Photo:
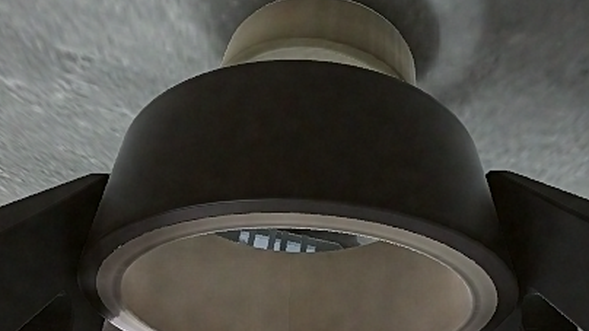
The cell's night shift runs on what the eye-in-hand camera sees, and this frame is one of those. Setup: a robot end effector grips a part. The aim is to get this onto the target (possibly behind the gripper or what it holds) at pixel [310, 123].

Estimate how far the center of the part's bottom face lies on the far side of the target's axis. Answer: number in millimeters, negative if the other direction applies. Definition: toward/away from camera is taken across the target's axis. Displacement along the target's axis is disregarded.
1.8
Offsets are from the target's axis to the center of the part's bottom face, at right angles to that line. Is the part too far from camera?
Yes
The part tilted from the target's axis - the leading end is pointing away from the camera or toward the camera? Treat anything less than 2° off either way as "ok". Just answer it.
ok
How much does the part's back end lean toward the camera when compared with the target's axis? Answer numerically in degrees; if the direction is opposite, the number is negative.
-1
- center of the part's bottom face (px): (296, 187)
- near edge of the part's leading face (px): (316, 57)
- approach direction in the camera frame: [0.15, -0.68, 0.72]
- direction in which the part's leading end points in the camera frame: [0.05, -0.71, 0.71]
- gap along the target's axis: 10.8 mm
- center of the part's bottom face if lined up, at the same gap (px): (302, 180)
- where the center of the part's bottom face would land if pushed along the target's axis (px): (305, 130)
